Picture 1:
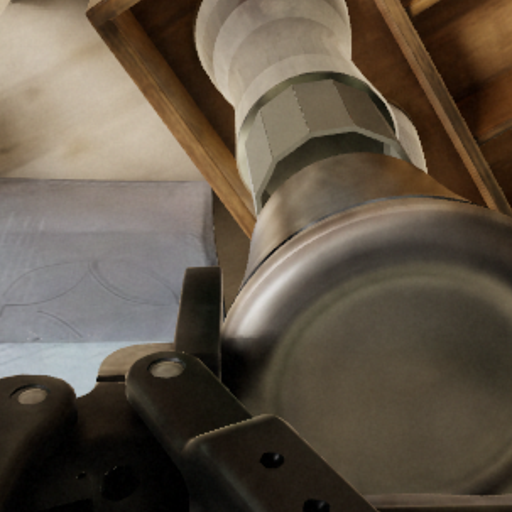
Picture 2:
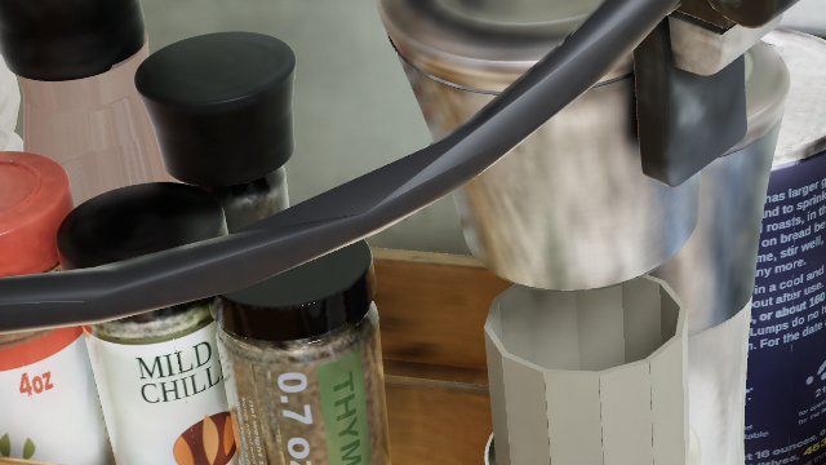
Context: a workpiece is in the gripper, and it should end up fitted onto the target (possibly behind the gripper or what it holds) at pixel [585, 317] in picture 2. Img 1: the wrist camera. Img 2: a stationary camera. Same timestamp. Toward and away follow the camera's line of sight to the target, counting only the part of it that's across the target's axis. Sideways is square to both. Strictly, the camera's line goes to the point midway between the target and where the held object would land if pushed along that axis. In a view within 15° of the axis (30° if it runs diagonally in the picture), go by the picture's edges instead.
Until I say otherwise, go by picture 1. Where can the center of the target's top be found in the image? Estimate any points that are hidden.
(338, 204)
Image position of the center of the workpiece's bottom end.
(355, 252)
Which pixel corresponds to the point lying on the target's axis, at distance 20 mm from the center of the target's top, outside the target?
(352, 242)
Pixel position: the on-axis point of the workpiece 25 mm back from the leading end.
(373, 299)
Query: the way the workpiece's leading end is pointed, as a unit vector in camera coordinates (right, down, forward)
[0.00, -0.37, 0.93]
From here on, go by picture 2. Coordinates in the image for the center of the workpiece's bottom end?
(580, 216)
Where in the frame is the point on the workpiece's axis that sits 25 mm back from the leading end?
(567, 116)
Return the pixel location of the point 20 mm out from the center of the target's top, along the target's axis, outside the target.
(580, 236)
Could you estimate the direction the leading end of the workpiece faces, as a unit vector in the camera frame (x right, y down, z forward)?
[0.16, 0.78, 0.61]
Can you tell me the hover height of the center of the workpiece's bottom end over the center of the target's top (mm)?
25.0 mm
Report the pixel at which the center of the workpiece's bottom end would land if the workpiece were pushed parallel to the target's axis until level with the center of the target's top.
(586, 317)
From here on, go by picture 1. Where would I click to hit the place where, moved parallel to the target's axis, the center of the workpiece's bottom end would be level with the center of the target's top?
(336, 204)
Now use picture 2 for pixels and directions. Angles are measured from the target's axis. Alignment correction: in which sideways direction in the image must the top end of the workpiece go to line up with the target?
Right
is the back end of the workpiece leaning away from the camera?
no
